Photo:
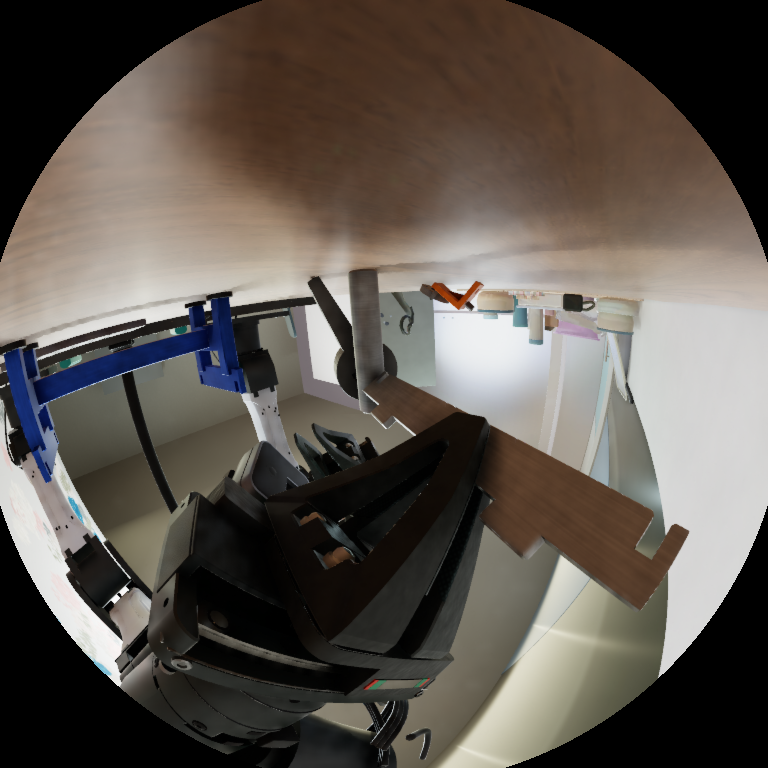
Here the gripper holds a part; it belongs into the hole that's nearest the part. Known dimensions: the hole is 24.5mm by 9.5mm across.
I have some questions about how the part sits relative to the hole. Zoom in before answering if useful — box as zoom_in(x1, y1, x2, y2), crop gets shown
zoom_in(320, 340, 420, 440)
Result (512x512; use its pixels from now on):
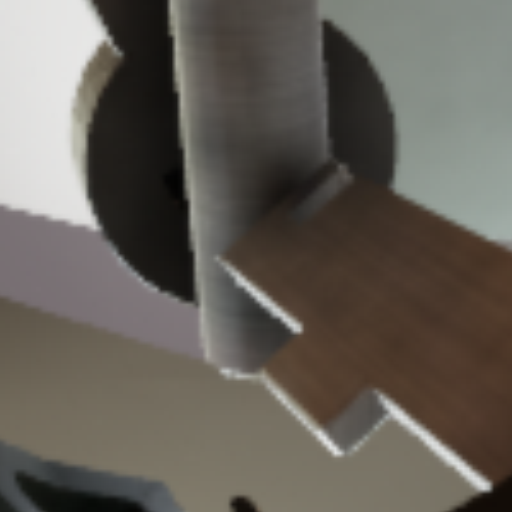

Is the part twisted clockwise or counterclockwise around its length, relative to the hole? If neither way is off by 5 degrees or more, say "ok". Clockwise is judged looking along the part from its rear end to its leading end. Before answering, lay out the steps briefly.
Across its leading end, its midline runs from [228, 270] to [340, 171]
Matched to the hole, that would run from [223, 263] to [345, 178]
So it's rolled about 7° counterclockwise
Answer: counterclockwise

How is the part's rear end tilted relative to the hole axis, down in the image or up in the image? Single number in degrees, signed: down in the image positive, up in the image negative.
-3

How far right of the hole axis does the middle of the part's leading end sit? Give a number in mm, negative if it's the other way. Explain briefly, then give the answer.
Leading end at [284, 220], hole at [245, 160]
Gap along the axis ≈ 27.9 mm
Pushed straight in, it lands at [239, 171]
Its miss has a component of 5.7 px left
Scale that way ≈ 6.47 px/mm
Offset = 5.7 / 6.47 = 0.9 mm
Answer: -0.9
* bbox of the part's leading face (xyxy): [217, 157, 351, 283]
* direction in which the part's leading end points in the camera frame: [-0.36, -0.22, 0.91]
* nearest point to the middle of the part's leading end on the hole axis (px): [291, 208]
